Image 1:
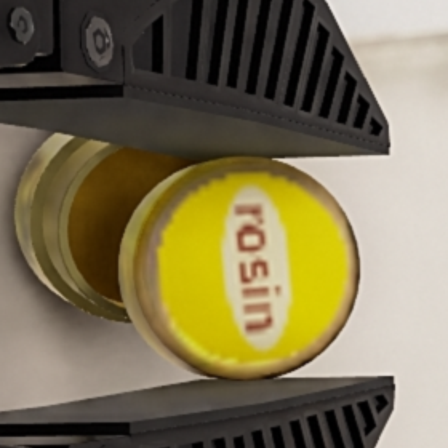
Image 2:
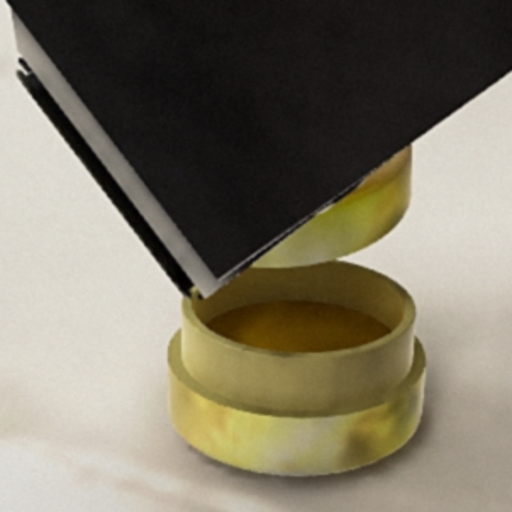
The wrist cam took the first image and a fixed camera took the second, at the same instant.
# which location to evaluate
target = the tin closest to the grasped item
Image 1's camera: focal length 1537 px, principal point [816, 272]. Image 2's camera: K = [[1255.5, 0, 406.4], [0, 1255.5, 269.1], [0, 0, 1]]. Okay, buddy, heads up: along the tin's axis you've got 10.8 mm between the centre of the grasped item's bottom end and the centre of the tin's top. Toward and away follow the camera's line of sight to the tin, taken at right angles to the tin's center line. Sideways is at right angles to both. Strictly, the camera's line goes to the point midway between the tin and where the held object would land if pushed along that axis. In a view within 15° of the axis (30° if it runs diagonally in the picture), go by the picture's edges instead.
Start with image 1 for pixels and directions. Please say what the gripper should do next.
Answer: Tilt the grasped item's back end 9 degrees toward the bottom of the picture and 9 degrees further from the camera, pivoting on its leading end. Move the grasped item 0.0010 m toward the top of the picture and 0.0072 m nearer to the camera. Then push it straight on.

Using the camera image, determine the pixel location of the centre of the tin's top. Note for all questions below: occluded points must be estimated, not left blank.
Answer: [161, 226]

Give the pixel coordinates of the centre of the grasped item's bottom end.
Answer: [234, 269]

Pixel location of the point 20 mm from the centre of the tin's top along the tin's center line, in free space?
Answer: [218, 253]

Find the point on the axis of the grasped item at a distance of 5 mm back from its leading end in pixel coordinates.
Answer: [247, 268]

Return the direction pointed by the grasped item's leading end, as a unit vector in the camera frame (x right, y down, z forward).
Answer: [-0.64, 0.02, 0.77]

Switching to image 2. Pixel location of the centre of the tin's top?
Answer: [299, 302]

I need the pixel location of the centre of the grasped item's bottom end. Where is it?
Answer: [282, 191]

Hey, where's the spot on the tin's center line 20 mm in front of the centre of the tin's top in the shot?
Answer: [305, 135]

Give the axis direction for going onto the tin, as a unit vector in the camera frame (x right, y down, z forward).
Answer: [-0.07, 0.91, 0.41]

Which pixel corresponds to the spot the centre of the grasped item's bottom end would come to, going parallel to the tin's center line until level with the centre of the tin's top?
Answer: [279, 276]

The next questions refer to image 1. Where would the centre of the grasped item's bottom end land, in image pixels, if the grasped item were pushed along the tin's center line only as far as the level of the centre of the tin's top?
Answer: [203, 254]
